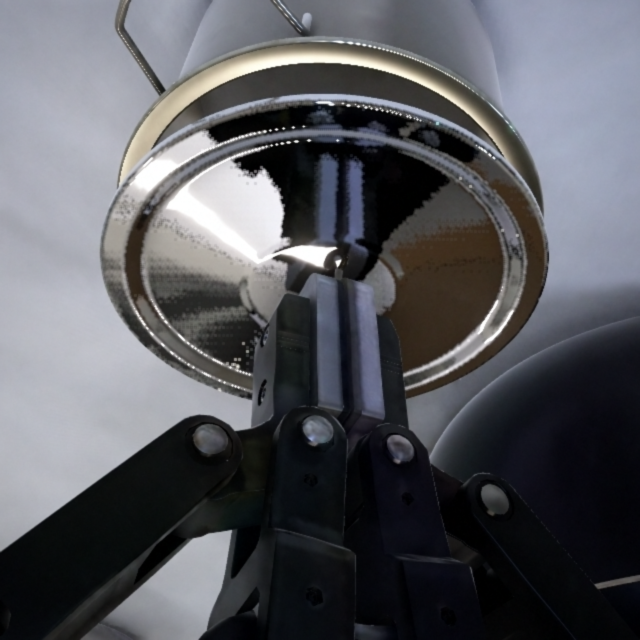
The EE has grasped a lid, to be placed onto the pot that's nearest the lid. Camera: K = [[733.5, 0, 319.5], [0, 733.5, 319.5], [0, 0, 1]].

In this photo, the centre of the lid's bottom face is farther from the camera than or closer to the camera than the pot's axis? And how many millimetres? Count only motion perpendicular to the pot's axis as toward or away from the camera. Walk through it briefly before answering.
Leading end at (323, 282), pot at (326, 241)
Gap along the axis ≈ 9.2 mm
Pushed straight on, it lands at (326, 255)
Its miss has a component of 14.5 px farther from the camera
Scale that way ≈ 3.15 px/mm
Offset = 14.5 / 3.15 = 4.6 mm
=> farther, 4.6 mm

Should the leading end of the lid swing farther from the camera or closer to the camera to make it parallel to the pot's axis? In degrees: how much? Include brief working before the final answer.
Leading end at (323, 282)
10 mm back along its center line: (323, 315)
If it were straight, that would be at (320, 314)
The difference has a component of 1.6 px farther from the camera
At about 3.07 px/mm, that's 1.6 / 3.07 = 0.5 mm
Its back end leans asin(0.5 / 10) = 3° that way, so its leading end points closer to the camera
=> farther, 3 degrees
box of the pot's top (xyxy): [115, 39, 543, 373]
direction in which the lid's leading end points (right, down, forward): [0.01, -0.77, 0.64]
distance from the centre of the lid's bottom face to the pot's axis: 4.6 mm
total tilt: 5 degrees
